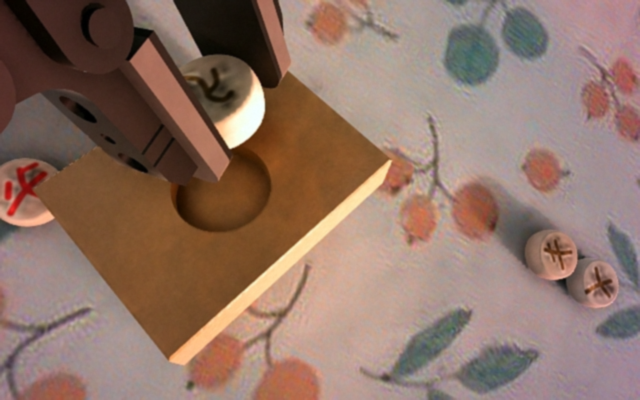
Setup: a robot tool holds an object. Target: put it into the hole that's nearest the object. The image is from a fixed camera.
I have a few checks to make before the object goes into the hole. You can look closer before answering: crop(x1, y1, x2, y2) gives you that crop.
crop(110, 60, 360, 310)
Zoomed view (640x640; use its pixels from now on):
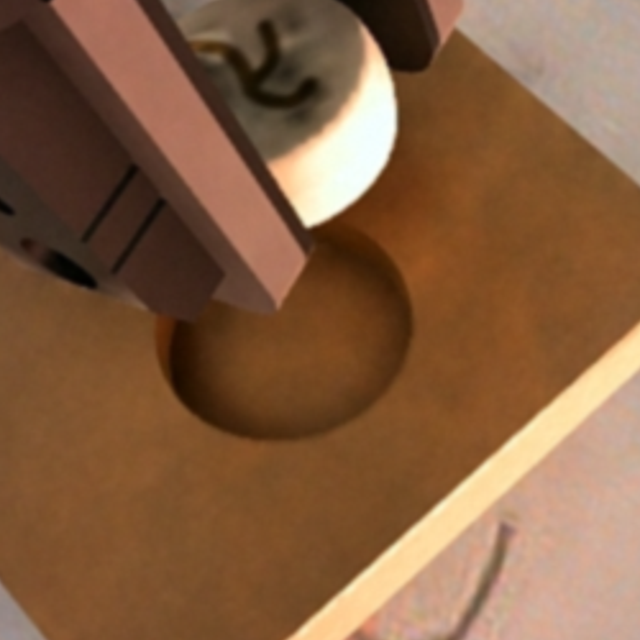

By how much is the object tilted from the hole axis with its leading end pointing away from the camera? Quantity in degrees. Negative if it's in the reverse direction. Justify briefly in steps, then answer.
If it were straight, the object would be seen about 36° from end-on
It's seen about 45° from end-on
Its tail end leans 45 - 36 = 9° further from the camera, so its leading end points nearer to the camera
Final answer: -9

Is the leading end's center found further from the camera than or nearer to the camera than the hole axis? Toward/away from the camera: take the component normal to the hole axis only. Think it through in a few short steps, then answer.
Leading end at (283, 144), hole at (284, 321)
Gap along the axis ≈ 14.9 mm
Pushed straight in, it lands at (304, 224)
Its miss has a component of 88.0 px further from the camera
Scale that way ≈ 8.05 px/mm
Offset = 88.0 / 8.05 = 10.9 mm
Final answer: further
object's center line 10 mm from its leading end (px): (245, 73)
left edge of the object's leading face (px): (171, 187)
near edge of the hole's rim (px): (318, 434)
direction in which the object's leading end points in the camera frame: [0.14, 0.48, 0.87]
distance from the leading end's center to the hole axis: 12.0 mm
